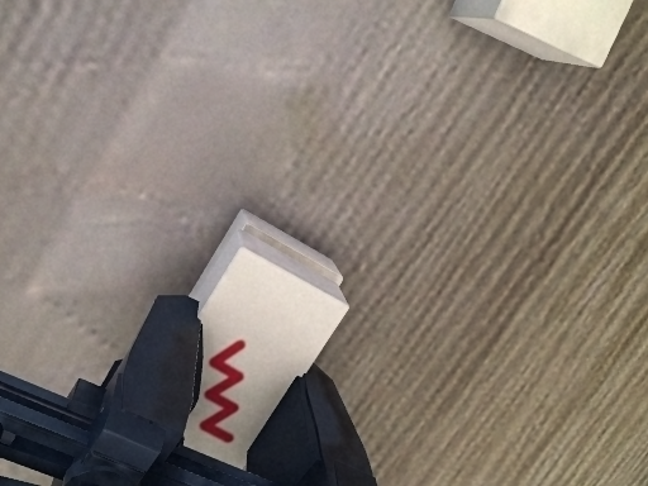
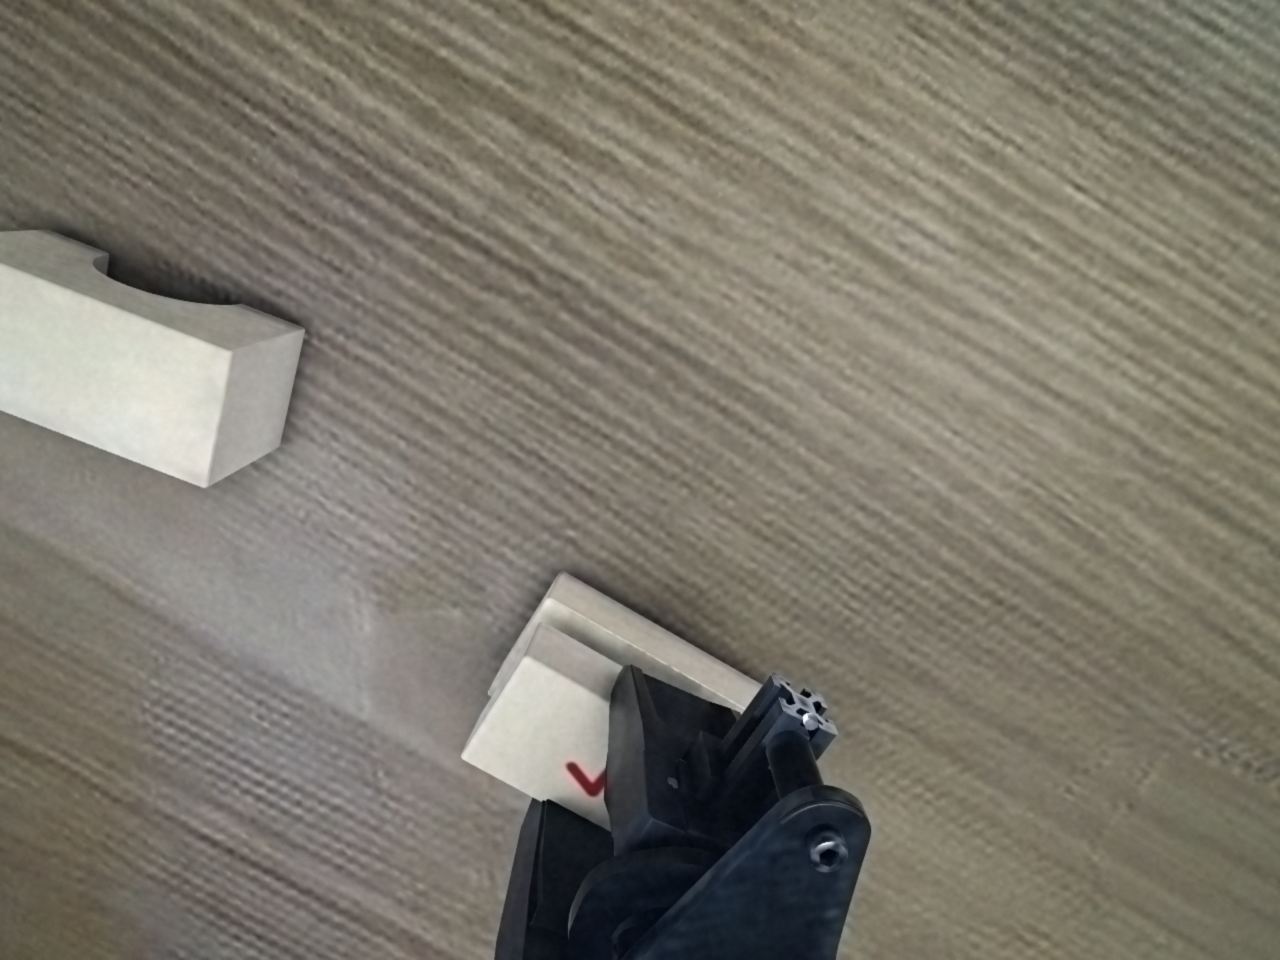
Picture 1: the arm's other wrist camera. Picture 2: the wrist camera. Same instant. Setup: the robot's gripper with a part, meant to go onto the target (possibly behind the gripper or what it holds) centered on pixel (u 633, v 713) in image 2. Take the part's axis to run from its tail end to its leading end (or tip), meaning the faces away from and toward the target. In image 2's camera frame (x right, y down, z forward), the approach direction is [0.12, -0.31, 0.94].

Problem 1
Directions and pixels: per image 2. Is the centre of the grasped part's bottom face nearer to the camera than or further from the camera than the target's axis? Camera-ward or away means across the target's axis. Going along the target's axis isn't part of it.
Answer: further

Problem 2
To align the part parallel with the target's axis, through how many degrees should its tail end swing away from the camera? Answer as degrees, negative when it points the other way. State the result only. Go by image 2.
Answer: -0.8

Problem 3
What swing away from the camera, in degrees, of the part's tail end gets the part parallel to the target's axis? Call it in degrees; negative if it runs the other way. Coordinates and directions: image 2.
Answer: -0.8
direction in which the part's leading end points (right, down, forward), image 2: [0.11, -0.33, 0.94]
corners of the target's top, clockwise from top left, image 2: [546, 593], [788, 732], [715, 826], [484, 695]
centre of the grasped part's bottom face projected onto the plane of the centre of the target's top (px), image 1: [225, 347]
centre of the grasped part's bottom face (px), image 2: [628, 735]

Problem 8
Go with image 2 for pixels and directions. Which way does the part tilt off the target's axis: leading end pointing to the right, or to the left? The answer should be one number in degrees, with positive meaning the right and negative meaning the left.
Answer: -0.9

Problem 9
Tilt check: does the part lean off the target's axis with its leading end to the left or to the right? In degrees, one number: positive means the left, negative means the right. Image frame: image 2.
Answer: 0.9
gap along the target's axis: 4.3 mm
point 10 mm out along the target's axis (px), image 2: [627, 740]
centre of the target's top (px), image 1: [236, 349]
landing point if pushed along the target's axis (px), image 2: [630, 724]
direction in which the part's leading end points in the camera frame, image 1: [-0.17, -0.30, 0.94]
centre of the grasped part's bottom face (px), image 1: [226, 354]
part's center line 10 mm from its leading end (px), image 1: [228, 373]
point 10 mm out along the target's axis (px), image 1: [239, 367]

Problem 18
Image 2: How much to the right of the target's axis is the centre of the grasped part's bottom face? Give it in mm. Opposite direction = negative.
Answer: -0.2

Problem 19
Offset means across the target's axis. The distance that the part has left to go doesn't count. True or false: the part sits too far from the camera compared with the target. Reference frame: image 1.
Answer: False

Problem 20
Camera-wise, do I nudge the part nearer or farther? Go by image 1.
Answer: farther
